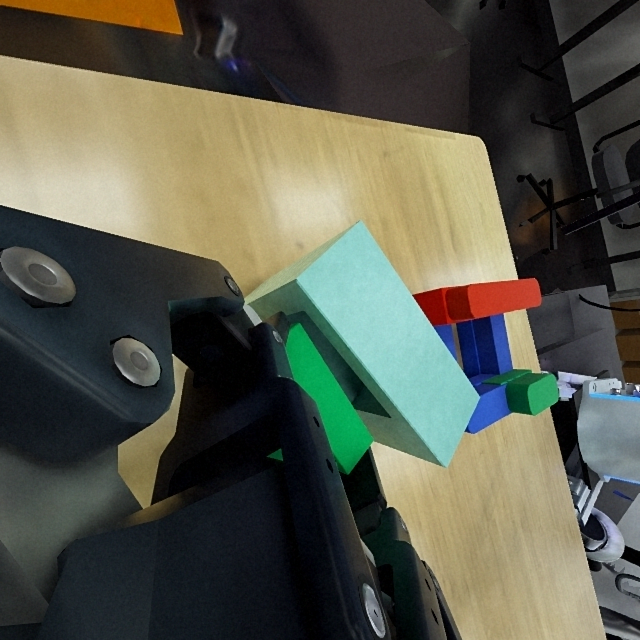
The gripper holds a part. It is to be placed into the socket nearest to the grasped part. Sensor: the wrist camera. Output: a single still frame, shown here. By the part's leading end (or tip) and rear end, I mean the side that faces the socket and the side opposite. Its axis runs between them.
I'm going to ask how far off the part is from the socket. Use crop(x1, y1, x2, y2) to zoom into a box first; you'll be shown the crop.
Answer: crop(220, 250, 450, 480)
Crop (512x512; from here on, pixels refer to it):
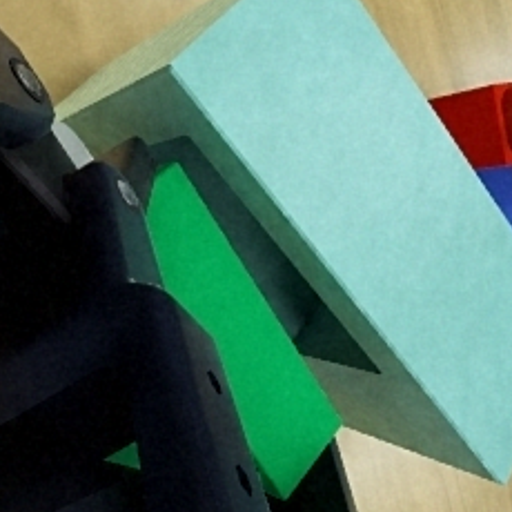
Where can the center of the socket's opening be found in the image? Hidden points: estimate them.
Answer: (244, 260)
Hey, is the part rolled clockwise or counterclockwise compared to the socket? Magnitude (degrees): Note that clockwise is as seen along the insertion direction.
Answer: 0°
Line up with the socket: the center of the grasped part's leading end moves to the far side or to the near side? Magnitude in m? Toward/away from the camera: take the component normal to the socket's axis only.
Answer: Far side, 0.0019 m
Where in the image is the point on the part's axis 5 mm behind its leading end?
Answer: (204, 312)
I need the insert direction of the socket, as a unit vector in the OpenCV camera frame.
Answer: [0.61, -0.65, 0.45]
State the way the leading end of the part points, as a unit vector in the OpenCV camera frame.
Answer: [0.66, -0.53, 0.53]
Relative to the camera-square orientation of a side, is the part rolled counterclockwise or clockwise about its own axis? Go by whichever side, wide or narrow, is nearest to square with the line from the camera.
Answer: Clockwise
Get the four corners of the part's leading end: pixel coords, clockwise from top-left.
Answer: (106, 179), (177, 160), (345, 425), (252, 398)
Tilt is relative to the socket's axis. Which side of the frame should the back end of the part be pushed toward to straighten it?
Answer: Right
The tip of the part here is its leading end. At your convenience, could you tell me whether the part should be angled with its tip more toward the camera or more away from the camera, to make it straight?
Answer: Toward
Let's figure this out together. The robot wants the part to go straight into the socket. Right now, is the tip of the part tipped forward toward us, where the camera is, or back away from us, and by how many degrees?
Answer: Back away from us, 6 degrees.
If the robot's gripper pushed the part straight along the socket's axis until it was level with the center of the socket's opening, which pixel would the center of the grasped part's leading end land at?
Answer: (249, 260)
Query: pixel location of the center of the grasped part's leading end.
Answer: (220, 296)
